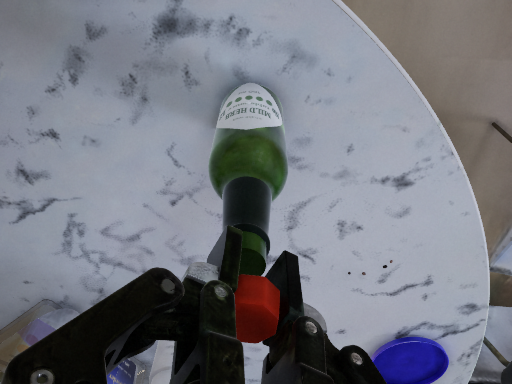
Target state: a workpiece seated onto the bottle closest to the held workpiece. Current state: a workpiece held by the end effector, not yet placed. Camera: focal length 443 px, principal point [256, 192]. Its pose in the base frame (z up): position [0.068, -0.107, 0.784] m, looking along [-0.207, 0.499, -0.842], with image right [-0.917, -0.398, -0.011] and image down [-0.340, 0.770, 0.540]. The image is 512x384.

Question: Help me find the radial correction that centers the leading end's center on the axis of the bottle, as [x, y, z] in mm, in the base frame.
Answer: [2.3, 2.9, 0.0]
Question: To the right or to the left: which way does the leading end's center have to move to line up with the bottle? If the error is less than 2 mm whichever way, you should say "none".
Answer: left
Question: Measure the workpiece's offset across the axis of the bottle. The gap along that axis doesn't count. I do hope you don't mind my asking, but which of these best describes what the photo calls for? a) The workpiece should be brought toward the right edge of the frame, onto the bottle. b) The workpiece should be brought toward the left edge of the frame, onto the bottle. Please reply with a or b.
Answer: b
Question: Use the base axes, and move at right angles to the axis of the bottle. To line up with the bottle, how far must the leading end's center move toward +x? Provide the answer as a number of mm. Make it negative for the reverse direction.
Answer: +2
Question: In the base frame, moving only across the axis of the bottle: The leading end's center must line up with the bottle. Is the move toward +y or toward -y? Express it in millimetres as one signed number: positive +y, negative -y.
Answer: +3
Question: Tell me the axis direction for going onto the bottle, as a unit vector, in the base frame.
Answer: [0.00, 0.00, -1.00]
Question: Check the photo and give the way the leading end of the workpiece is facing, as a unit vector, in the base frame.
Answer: [-0.02, 0.00, -1.00]
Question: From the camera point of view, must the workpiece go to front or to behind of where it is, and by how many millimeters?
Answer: To behind, 2 mm
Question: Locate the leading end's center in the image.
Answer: [249, 296]
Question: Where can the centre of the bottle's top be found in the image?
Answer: [243, 265]
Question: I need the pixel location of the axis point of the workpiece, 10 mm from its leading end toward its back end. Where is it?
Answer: [248, 315]
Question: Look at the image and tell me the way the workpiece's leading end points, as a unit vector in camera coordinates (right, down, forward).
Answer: [0.03, -0.53, 0.84]
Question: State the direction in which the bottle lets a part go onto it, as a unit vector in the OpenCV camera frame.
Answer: [0.01, -0.54, 0.84]
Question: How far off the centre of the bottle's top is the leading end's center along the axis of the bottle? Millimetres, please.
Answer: 20 mm
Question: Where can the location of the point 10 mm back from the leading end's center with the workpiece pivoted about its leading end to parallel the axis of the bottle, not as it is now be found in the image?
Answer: [249, 315]
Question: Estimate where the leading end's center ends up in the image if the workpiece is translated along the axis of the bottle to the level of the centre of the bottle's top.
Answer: [250, 262]
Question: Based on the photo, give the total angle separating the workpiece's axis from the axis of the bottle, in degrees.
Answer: 1°
